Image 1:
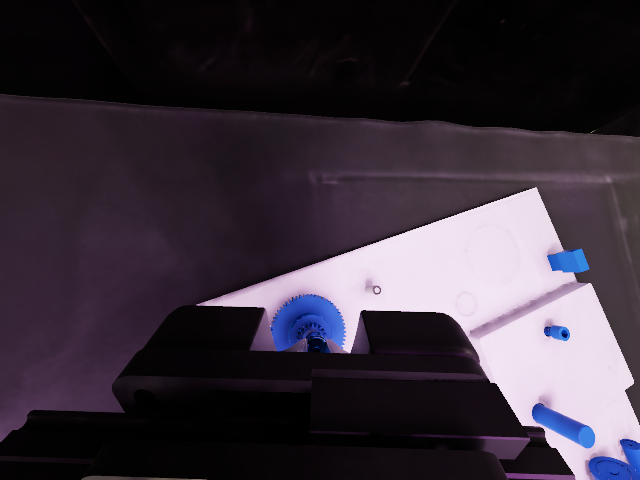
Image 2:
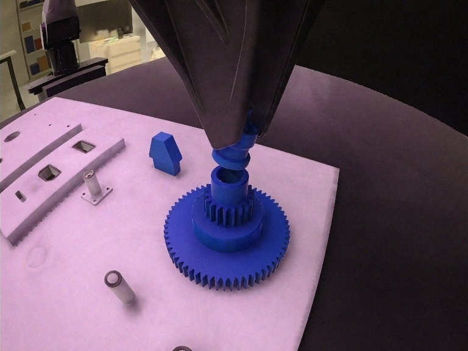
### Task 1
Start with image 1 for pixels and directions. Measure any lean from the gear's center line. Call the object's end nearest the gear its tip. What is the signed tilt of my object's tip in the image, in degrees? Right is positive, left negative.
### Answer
12°
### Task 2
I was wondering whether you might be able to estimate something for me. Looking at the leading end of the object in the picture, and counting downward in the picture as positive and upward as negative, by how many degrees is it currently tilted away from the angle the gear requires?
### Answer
+8°
